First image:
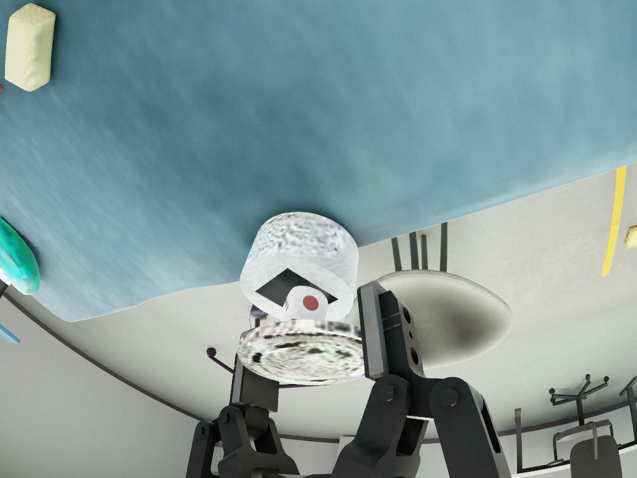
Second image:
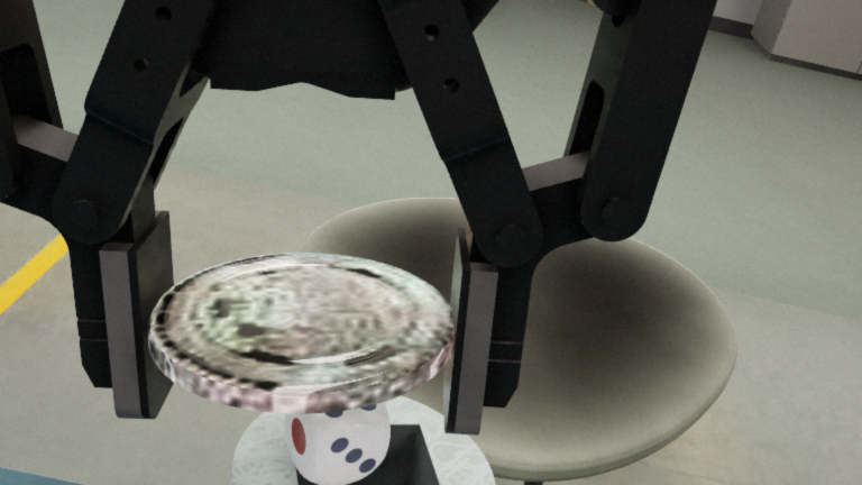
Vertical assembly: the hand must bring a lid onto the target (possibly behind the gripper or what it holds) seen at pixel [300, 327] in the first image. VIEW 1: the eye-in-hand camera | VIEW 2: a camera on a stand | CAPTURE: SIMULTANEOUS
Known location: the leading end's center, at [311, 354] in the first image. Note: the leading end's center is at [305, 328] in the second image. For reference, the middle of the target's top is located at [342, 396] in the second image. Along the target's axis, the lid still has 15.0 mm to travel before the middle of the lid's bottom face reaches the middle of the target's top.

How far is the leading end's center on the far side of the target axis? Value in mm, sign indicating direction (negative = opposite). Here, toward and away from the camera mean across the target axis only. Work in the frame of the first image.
-6.7
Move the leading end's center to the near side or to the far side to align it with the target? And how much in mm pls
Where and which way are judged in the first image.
Far side, 6.7 mm
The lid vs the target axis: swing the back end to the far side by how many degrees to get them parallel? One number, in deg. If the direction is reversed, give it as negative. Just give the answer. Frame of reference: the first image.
1
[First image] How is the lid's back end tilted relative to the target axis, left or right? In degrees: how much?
Right, 9 degrees
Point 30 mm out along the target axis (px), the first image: [285, 389]
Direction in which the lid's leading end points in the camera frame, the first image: [0.00, -0.72, 0.69]
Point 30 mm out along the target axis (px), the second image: [366, 273]
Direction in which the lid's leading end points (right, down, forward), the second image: [-0.06, 0.92, 0.38]
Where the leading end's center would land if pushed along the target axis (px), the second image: [296, 387]
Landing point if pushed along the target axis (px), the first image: [317, 323]
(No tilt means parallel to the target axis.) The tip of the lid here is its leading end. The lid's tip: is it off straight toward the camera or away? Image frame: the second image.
Toward, by 6°.
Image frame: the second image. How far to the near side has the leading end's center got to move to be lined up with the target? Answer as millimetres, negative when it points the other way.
0.3
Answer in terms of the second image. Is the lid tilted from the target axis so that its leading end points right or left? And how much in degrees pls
Right, 8 degrees
